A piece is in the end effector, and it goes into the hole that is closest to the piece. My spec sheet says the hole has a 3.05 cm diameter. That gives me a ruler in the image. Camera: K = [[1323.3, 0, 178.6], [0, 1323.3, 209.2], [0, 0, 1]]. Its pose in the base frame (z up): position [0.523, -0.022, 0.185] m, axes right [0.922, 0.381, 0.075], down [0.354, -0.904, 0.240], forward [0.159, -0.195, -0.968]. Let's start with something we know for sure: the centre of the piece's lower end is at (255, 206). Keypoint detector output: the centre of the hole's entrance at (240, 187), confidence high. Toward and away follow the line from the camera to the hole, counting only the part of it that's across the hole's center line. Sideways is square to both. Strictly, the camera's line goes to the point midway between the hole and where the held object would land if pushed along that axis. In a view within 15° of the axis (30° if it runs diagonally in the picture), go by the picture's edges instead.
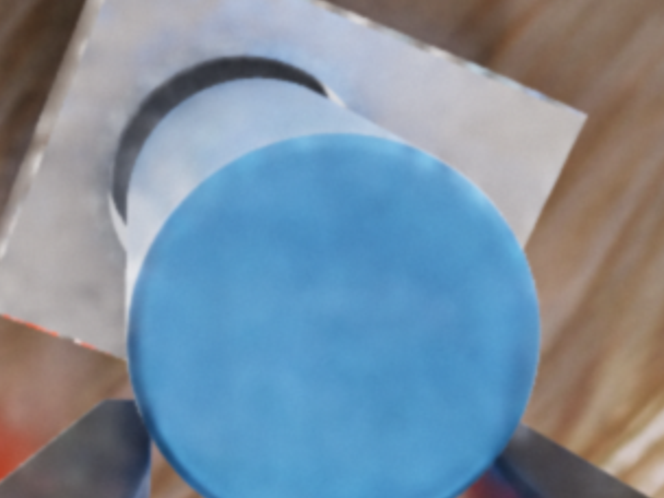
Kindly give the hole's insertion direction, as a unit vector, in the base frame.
[0.00, 0.00, -1.00]

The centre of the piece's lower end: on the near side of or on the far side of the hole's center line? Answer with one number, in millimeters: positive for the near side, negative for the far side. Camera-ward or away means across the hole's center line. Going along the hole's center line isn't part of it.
-2

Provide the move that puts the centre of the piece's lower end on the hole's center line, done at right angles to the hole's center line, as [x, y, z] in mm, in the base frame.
[-2.1, 1.1, 0.0]

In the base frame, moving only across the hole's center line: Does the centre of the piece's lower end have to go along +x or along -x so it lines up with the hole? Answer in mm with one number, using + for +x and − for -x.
-2

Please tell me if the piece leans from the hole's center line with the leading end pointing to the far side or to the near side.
far side
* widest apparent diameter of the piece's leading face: 258 px
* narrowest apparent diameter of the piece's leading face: 252 px
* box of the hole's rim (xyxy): [109, 56, 370, 311]

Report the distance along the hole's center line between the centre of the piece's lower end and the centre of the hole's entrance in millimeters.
Hard to tell from nearly end-on: about 0 to 14 mm. A side view would help.
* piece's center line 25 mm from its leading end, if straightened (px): (289, 268)
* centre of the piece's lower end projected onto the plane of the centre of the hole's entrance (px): (253, 202)
